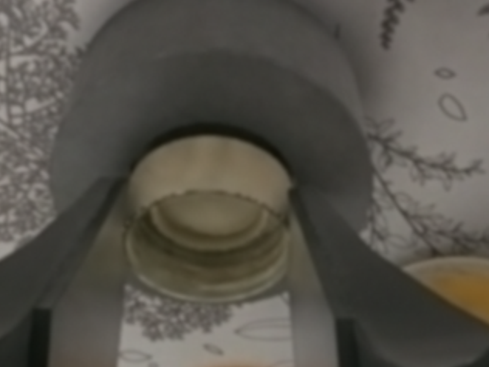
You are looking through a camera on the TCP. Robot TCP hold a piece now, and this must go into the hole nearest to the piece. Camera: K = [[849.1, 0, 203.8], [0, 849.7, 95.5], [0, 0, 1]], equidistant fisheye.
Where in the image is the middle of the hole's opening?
(210, 193)
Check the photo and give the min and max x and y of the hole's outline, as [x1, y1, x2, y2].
[125, 122, 295, 256]
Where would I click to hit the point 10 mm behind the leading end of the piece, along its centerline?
(208, 236)
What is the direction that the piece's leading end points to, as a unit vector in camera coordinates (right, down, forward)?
[0.03, -0.64, 0.76]
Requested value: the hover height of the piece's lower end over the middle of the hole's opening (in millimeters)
4.2
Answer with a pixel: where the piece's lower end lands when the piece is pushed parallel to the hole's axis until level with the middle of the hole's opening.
(211, 181)
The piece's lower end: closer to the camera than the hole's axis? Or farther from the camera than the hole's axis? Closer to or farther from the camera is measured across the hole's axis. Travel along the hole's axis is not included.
closer
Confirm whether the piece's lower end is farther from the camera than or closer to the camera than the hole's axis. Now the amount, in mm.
3.0 mm closer
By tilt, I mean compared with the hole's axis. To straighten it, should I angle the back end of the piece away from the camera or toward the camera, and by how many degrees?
Toward the camera, 8 degrees
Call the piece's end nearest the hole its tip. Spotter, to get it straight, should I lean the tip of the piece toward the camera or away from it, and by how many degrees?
Away from the camera, 8°
